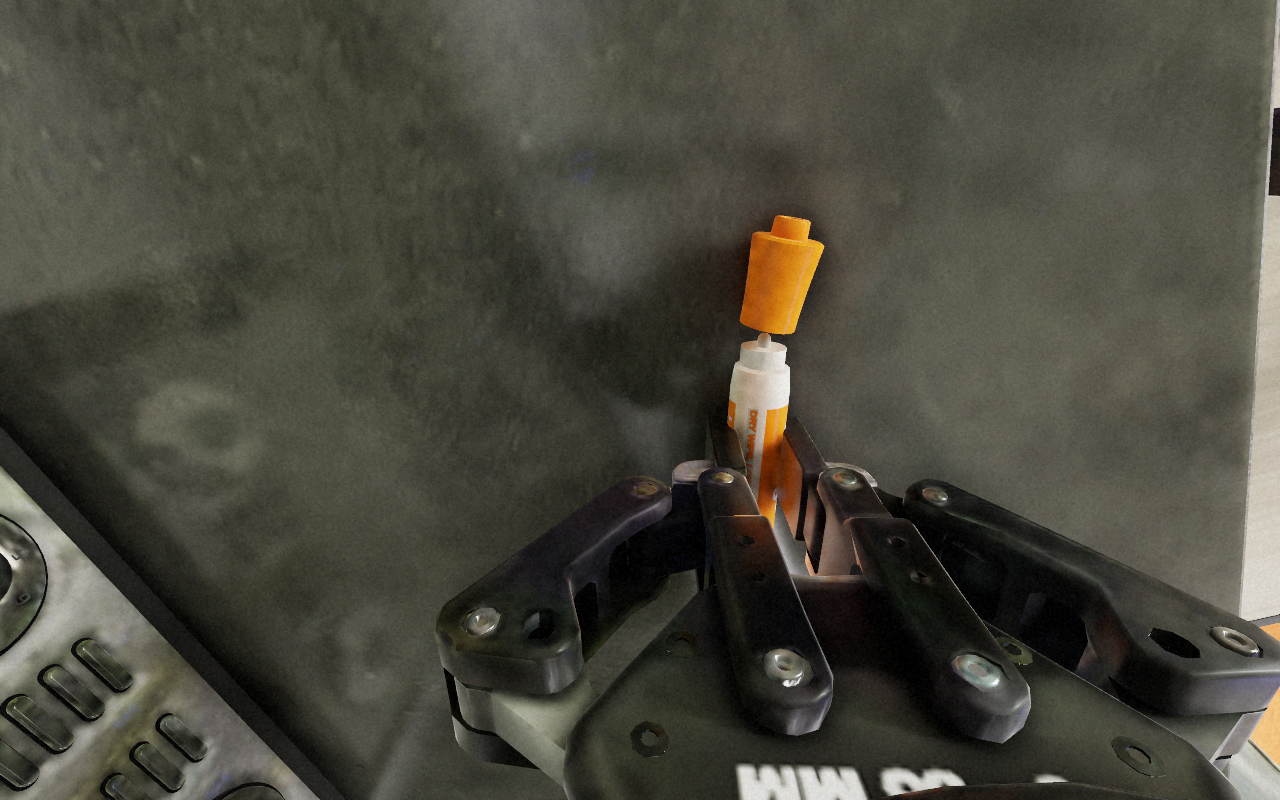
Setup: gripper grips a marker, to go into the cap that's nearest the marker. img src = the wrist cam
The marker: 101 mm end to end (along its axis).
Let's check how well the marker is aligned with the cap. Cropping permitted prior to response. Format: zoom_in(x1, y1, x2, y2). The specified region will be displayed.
zoom_in(620, 250, 820, 450)
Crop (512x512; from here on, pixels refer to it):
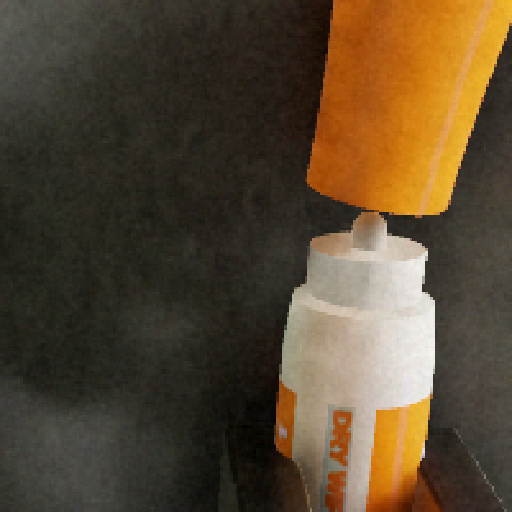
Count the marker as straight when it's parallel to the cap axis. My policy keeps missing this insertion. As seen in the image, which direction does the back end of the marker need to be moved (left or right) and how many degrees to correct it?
Left, 7.9 degrees
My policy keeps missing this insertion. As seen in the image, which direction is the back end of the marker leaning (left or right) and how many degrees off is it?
Right, 7.9 degrees
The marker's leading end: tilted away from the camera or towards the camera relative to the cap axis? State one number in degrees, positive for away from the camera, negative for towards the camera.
+0.7
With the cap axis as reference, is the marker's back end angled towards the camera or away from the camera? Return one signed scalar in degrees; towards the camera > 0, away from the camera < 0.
+0.7
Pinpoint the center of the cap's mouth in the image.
[376, 192]
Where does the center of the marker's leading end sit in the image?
[371, 212]
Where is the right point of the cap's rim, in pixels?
[440, 206]
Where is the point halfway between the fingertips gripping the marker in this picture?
[329, 494]
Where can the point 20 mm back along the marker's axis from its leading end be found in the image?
[354, 381]
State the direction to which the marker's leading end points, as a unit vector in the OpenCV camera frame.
[0.01, -0.93, -0.37]
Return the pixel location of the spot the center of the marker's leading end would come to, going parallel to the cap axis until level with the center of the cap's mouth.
[376, 192]
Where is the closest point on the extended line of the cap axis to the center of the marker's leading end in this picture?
[371, 212]
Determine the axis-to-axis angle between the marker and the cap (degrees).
7.9
